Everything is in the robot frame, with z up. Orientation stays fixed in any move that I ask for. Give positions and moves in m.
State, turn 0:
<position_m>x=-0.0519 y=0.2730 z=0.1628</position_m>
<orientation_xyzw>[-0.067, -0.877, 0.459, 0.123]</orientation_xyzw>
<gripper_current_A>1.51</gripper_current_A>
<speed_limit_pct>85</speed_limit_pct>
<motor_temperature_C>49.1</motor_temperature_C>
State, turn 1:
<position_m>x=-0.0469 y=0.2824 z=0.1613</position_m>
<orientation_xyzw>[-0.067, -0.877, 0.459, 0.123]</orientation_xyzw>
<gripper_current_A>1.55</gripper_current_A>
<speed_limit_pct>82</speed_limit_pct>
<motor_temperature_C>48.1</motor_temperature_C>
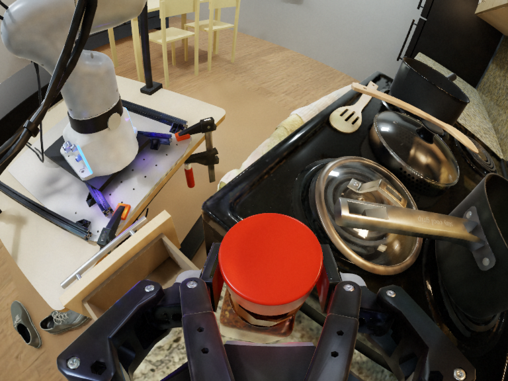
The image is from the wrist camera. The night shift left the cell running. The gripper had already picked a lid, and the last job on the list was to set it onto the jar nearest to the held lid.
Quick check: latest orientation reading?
[-0.067, -0.877, 0.459, 0.123]
